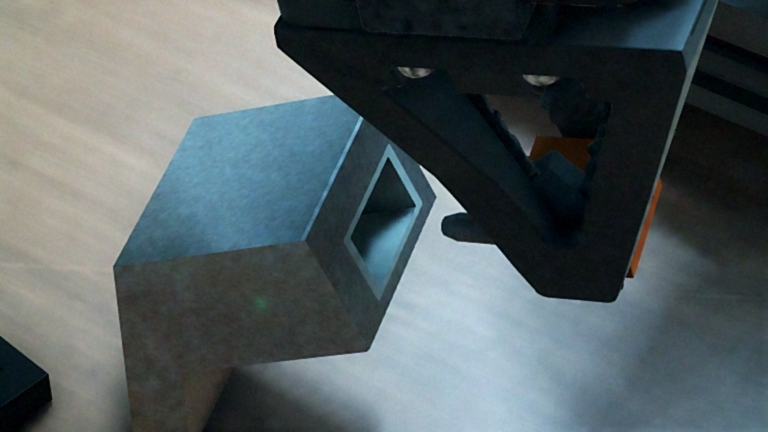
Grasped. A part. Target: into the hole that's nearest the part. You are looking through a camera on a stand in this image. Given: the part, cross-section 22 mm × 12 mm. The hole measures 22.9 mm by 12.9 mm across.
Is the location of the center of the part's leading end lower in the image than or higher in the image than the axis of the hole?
higher

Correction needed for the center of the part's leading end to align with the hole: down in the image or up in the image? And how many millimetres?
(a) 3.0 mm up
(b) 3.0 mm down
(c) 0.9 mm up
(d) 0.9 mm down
b

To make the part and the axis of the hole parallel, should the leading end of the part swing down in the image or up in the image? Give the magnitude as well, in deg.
down, 12°

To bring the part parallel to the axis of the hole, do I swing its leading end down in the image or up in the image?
down

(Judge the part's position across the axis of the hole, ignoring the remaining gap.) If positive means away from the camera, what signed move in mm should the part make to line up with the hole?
+2.2 mm

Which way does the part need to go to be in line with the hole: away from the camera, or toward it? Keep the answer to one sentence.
It needs to go away from the camera.

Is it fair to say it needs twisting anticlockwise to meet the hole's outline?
No

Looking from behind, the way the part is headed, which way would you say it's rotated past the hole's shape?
Counterclockwise.

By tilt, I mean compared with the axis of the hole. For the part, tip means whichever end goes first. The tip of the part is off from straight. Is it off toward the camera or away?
toward

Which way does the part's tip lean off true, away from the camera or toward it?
Toward
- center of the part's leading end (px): [454, 195]
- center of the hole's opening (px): [384, 221]
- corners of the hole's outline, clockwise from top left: [388, 155], [416, 206], [379, 288], [350, 237]
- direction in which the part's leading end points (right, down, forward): [-0.93, -0.08, 0.36]
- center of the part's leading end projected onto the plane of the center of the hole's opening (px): [375, 206]
